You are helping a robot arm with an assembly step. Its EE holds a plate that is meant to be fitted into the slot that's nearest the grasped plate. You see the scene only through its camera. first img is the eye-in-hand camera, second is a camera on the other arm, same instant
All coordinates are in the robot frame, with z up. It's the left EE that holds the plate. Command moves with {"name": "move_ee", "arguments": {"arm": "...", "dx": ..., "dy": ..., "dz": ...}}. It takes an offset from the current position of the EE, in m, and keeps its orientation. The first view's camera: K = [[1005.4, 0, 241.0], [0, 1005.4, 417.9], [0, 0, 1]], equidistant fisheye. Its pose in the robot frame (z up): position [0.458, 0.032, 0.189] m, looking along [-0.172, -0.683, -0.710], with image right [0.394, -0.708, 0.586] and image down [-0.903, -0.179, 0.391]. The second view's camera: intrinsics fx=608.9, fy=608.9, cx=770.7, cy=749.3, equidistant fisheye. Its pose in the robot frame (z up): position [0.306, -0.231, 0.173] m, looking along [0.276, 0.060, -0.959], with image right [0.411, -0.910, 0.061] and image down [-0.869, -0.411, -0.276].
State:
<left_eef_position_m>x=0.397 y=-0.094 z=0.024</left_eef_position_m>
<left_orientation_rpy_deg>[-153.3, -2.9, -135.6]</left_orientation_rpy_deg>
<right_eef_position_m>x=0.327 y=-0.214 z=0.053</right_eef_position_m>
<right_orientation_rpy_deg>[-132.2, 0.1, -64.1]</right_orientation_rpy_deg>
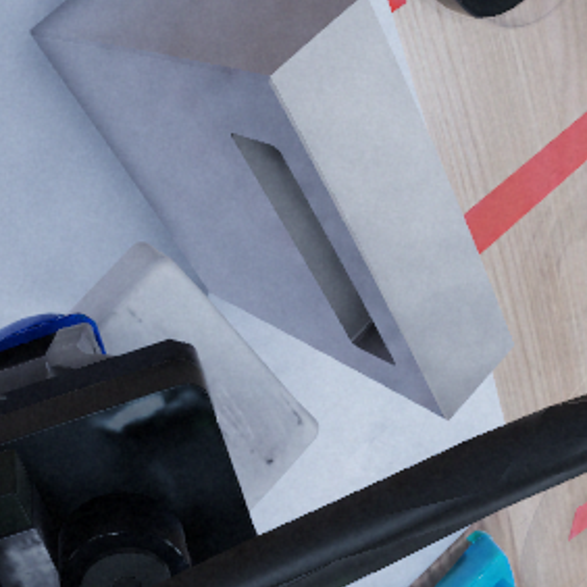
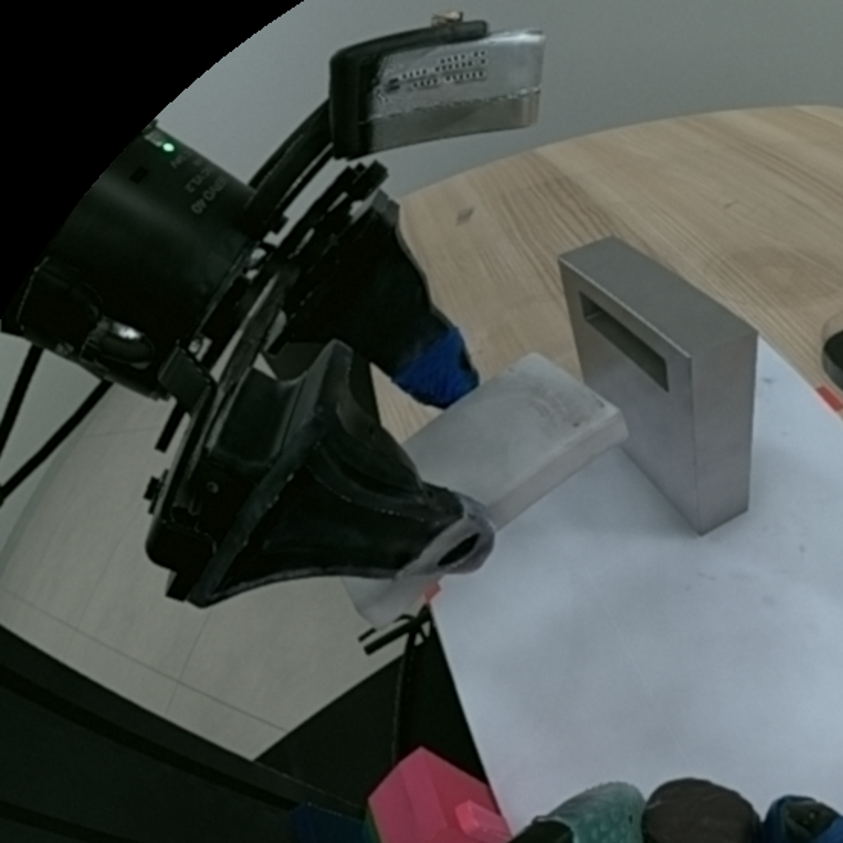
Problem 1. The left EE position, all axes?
x=0.397 y=-0.094 z=0.024
